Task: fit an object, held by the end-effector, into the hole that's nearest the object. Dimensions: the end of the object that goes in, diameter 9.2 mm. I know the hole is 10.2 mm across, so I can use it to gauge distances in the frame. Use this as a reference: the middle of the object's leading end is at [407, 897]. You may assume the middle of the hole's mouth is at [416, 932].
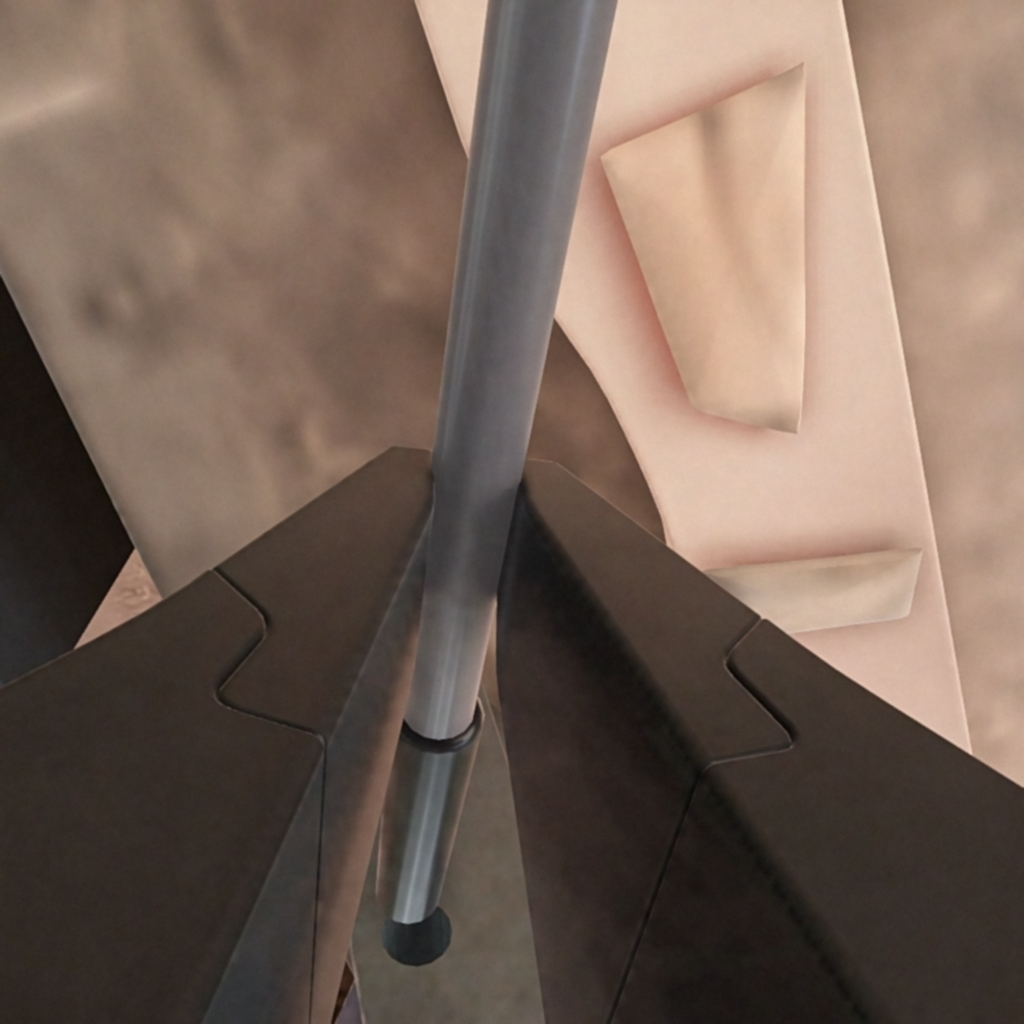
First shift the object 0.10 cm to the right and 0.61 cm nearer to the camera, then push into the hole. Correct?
Not yet. That move goes the wrong way. Tilt the object's tail end 6° to the left and 6° further from the camera, pivoting on its leading end. Move the object 0.10 cm to the right and 0.61 cm further from the camera. Then slide it straight in.
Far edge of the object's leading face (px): [405, 867]
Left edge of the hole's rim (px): [381, 936]
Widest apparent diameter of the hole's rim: 71 px
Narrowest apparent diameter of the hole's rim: 64 px
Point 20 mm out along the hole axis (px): [411, 856]
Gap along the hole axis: 2.01 cm
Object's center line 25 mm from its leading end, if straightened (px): [398, 782]
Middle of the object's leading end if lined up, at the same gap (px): [411, 855]
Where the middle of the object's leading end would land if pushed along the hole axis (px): [413, 973]
